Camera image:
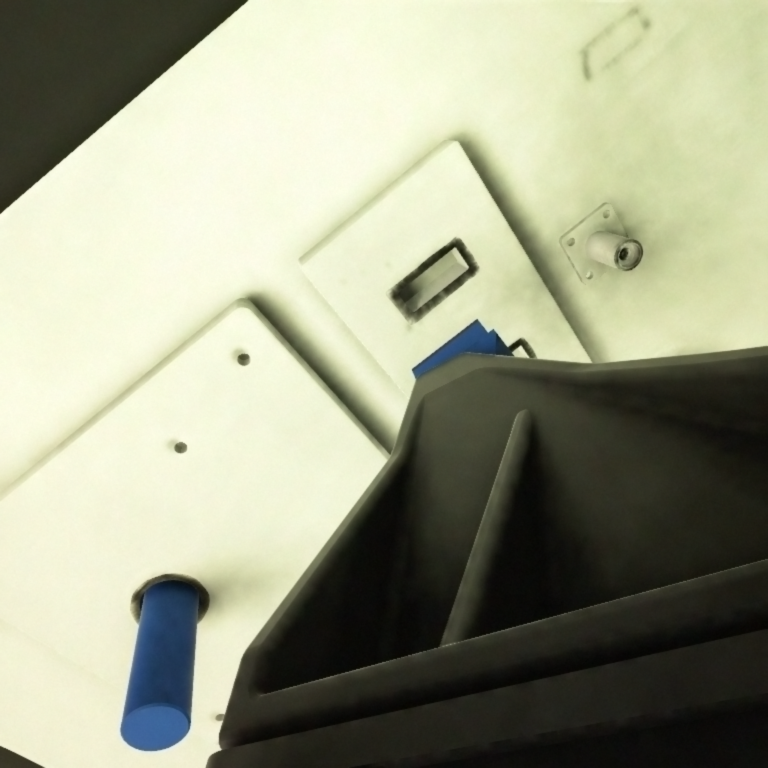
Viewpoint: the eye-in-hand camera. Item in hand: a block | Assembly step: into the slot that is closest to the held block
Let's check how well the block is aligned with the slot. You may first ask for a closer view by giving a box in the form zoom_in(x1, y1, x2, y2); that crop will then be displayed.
zoom_in(330, 190, 560, 420)
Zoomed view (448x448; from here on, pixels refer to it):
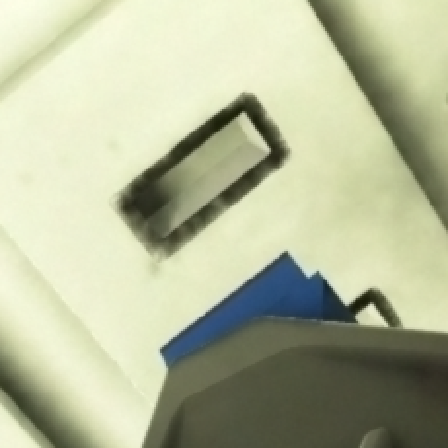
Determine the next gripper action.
Tilt the block's tail end 5° right and 4° toward the top of the picture, pivoting on its leading end. Roll it 3° clockwise, as seen from its tail end. Shift the block 5 mm right and 9 mm toward the top of the picture. Then push it straight in.
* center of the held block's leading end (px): (237,319)
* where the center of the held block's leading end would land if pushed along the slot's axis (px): (166,245)
